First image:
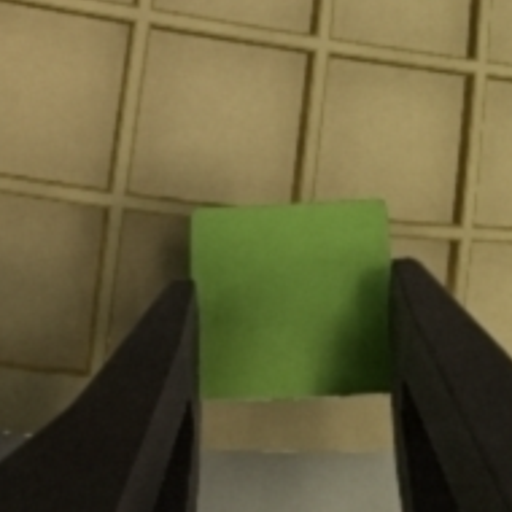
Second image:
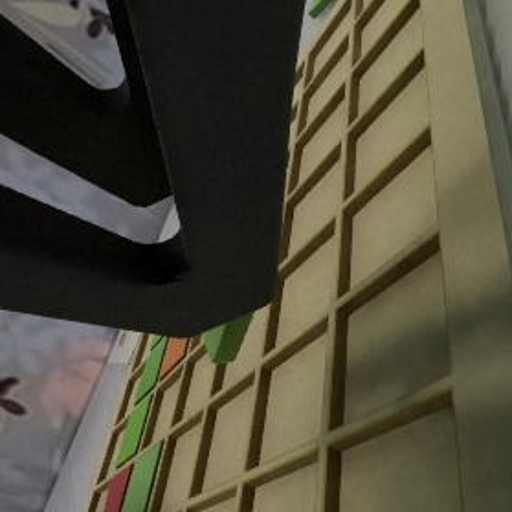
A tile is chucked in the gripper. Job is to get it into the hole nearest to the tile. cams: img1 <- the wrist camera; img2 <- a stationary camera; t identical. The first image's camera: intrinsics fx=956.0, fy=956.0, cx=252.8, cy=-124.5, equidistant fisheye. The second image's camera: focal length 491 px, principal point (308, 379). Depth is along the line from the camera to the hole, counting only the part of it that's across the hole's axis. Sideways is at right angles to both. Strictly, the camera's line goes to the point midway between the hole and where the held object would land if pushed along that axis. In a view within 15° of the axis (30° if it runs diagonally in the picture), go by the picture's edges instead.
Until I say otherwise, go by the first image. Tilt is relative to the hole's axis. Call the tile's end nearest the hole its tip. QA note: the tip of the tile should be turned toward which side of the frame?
Left

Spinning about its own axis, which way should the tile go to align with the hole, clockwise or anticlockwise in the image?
It should go clockwise.

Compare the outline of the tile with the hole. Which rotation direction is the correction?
Clockwise

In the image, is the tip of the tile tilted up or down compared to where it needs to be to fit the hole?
down

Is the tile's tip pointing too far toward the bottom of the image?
Yes

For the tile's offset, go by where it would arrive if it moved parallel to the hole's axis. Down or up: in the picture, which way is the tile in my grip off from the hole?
up

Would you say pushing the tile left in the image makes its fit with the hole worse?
No
